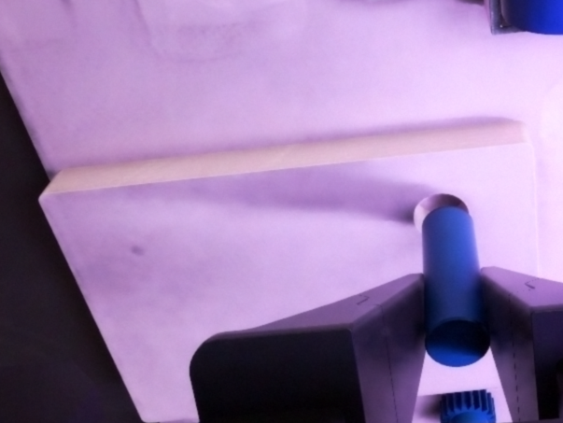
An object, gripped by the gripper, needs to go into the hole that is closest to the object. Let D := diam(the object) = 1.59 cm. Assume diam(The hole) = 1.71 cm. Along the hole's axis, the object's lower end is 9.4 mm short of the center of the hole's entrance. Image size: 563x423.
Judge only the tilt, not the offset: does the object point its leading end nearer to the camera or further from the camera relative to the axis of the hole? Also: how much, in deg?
Further, 3.9°
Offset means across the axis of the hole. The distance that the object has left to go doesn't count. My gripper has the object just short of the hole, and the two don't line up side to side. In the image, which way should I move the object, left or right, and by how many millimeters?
Left, 2 mm
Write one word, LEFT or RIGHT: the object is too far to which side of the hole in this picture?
RIGHT
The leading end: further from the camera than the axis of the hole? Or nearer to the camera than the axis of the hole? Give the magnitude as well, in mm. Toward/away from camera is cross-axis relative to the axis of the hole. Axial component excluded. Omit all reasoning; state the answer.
Nearer, 3 mm
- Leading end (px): [448, 227]
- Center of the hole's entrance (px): [441, 216]
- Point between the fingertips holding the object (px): [459, 282]
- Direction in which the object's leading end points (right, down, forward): [-0.04, -0.45, 0.89]
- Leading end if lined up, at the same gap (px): [442, 235]
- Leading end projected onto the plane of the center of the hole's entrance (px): [446, 208]
